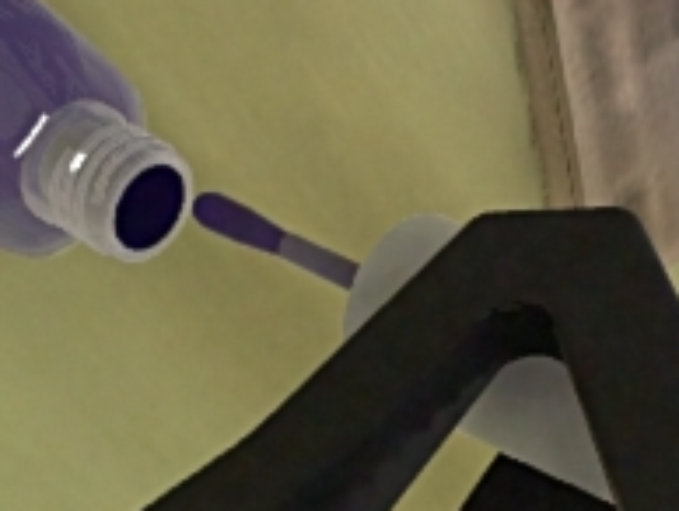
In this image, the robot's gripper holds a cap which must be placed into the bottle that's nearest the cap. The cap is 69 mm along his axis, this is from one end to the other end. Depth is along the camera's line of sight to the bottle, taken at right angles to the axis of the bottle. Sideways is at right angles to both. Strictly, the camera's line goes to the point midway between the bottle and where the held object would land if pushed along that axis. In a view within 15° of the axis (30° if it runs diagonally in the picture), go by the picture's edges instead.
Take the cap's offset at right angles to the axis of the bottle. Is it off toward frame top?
Yes
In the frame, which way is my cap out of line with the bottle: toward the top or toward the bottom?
top
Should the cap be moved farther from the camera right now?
No
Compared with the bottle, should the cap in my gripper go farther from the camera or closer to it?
It should go closer to the camera.
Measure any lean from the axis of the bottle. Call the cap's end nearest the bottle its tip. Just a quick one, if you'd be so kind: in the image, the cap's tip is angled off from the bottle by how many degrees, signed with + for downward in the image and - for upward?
+3.9°
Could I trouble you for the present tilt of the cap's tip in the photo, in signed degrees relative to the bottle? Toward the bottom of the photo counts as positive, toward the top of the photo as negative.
+3.9°
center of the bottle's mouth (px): (150, 208)
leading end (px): (201, 205)
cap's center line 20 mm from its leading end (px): (344, 272)
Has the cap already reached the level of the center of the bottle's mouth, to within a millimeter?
yes
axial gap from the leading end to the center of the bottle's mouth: 0.3 mm
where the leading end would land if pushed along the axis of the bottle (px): (199, 204)
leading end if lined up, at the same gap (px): (152, 209)
